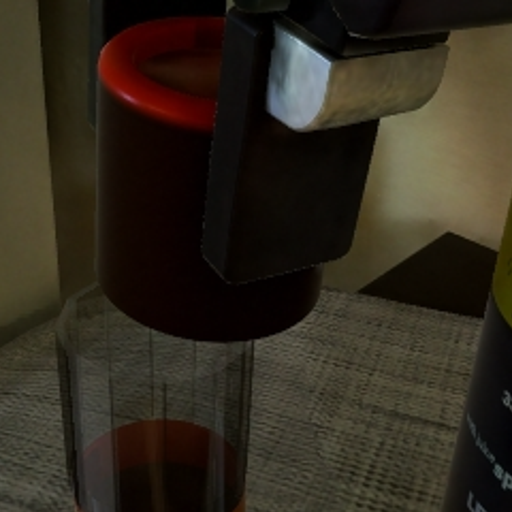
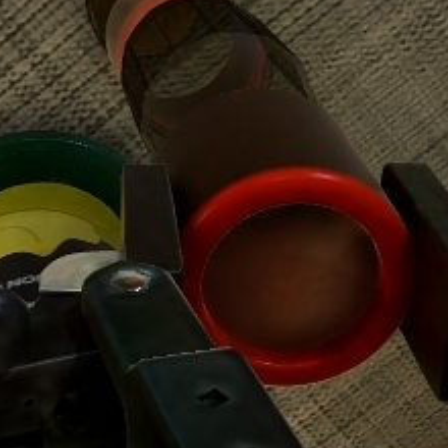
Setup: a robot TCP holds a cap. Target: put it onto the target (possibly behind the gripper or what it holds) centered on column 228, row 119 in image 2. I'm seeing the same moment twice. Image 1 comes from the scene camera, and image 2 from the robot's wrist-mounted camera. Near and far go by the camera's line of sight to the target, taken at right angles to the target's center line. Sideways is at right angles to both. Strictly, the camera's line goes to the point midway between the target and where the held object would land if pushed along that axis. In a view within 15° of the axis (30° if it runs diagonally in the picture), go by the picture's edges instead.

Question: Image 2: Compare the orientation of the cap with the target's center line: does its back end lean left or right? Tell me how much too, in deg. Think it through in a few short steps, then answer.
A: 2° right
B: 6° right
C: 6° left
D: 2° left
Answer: Leading end at [253, 186]
30 mm back along its center line: [279, 267]
If it were straight, that would be at [296, 259]
The difference has a component of 18.8 px left
At about 6.41 px/mm, that's 18.8 / 6.41 = 2.9 mm
Its back end leans asin(2.9 / 30) = 6° that way, so its leading end points right
=> C

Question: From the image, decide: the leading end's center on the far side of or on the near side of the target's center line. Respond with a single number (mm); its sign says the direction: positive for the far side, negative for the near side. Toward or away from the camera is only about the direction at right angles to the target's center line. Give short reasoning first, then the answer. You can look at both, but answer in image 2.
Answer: Image 2: leading end at [253, 186], target at [228, 119]
Image 1: leading end at [209, 271], target at [157, 321]
Let g be the gap along the axis, d the offset away from image 2's camera, and s the offset to the right in image 2
s ≈ -2.6 mm
In image 2 it looks 12.9 mm out along the axis: 0.38 g + 0.93 d + 0.02 s = 12.9
In image 1 it looks 8.4 mm out along the axis: 0.82 g + 0.48 d + 0.32 s = 8.4
Solving: g = 4.1 mm, d = 12.3 mm
=> +12.3
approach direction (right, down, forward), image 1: [-0.03, 0.83, 0.56]
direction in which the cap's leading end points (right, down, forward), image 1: [-0.11, 0.79, 0.60]
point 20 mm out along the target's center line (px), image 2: [253, 157]
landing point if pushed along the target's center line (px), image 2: [248, 178]
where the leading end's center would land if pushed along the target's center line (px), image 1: [208, 291]
